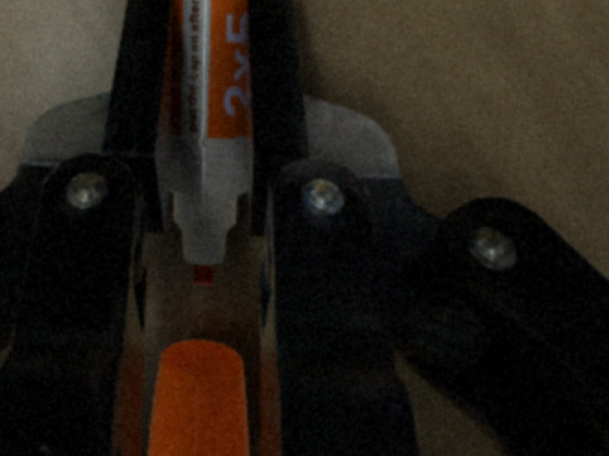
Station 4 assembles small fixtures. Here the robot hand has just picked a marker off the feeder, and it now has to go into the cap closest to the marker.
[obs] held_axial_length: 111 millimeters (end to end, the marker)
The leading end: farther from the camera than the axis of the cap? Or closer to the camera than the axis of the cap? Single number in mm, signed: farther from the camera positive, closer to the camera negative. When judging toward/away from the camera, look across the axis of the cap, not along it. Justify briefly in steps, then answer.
Leading end at [202, 287], cap at [201, 357]
Gap along the axis ≈ 12.1 mm
Pushed straight in, it lands at [200, 353]
Its miss has a component of 4.7 px farther from the camera
Scale that way ≈ 2.59 px/mm
Offset = 4.7 / 2.59 = 1.8 mm
Answer: 1.8
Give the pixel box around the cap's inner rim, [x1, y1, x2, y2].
[166, 341, 237, 375]
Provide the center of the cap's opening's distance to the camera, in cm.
13.0 cm
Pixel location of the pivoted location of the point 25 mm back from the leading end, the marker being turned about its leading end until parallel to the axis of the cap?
[208, 152]
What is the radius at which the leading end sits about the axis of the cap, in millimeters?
1.8
